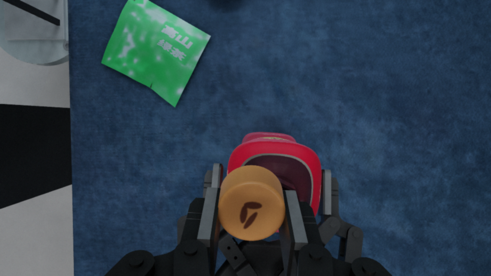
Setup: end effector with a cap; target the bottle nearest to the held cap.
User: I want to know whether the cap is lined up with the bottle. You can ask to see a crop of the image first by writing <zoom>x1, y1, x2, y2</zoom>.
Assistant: <zoom>200, 110, 350, 260</zoom>
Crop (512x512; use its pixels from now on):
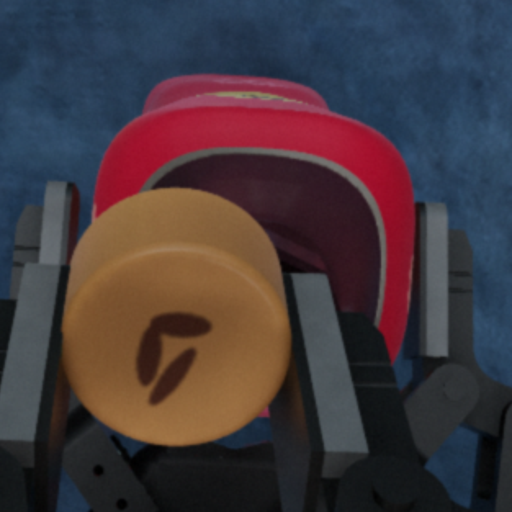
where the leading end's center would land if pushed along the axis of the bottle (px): [176, 269]
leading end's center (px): [174, 284]

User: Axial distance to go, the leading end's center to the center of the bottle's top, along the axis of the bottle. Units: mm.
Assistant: Hard to tell when looking along the axis: about 0 to 17 mm. A side view would settle it.
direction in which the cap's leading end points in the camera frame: [0.01, -0.32, 0.95]
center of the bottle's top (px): [264, 326]
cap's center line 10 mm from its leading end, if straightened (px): [172, 301]

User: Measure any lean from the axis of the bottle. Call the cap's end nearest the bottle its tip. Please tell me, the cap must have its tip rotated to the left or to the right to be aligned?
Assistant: To the right.
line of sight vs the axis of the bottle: 14 degrees
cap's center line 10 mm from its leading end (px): [175, 320]

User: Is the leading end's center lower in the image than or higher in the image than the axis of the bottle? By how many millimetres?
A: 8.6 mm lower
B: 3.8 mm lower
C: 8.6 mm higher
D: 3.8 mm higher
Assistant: C

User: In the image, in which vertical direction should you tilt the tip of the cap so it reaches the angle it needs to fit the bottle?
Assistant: Down

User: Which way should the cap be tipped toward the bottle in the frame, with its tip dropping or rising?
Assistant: dropping
